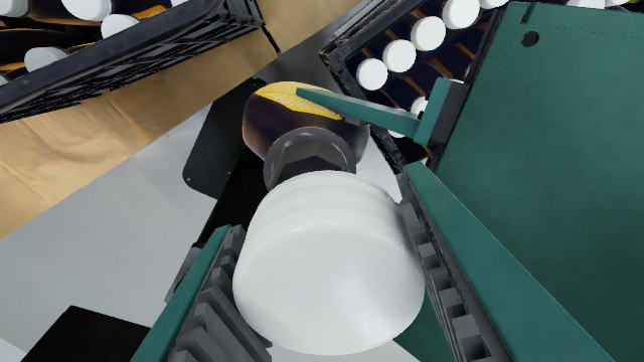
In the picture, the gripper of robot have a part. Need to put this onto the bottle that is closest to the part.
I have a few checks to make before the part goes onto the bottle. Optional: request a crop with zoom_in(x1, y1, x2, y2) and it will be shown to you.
zoom_in(170, 40, 470, 340)
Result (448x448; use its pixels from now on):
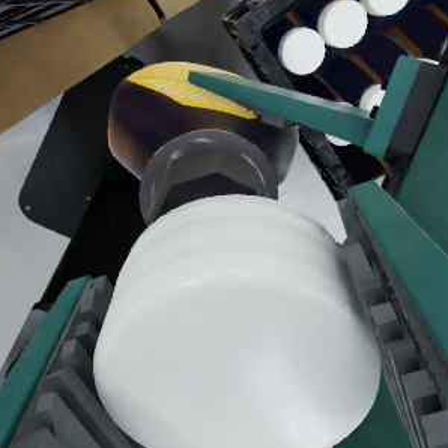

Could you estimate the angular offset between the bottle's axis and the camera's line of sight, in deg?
28 deg

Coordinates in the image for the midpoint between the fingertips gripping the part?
[238, 295]

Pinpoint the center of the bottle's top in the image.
[211, 228]

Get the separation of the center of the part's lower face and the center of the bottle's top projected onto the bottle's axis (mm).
34.8 mm

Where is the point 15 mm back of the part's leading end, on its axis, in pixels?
[236, 367]

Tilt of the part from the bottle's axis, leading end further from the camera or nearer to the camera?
Nearer

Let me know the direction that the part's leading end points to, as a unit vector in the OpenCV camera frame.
[0.02, -0.48, 0.88]

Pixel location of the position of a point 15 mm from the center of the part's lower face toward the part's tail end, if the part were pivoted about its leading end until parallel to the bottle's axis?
[247, 362]

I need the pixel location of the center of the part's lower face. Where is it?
[235, 294]

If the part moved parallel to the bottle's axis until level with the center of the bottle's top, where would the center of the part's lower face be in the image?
[221, 205]

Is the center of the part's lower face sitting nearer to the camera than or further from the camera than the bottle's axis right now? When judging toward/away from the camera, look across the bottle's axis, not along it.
Nearer
